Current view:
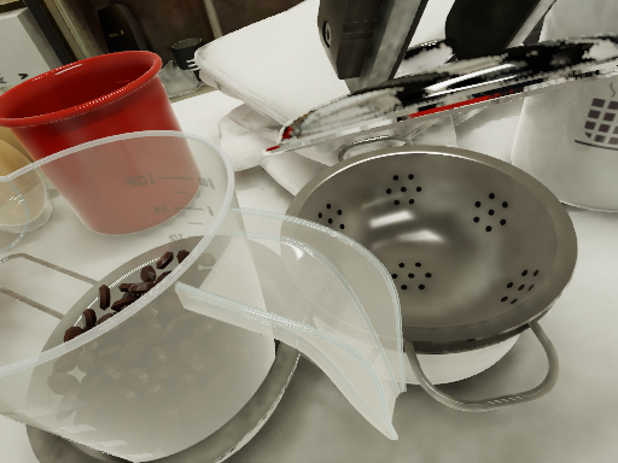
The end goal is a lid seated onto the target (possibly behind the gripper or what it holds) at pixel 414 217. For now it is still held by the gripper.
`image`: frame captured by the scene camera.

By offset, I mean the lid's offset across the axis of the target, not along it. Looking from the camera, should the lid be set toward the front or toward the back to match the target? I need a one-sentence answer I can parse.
It should be set toward the back.
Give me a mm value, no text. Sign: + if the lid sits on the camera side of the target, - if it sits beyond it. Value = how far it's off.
3.1
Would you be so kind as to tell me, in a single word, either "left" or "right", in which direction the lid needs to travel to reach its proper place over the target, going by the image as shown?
left
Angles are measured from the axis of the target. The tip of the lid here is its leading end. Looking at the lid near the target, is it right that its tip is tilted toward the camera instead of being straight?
Yes
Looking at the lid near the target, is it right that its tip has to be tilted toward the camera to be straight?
No
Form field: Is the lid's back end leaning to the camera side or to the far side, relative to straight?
The back end leans 28° to the far side.
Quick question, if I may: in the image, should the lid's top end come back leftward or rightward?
It should come back 12° rightward.
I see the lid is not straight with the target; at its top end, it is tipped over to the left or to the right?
It is tipped to the left.
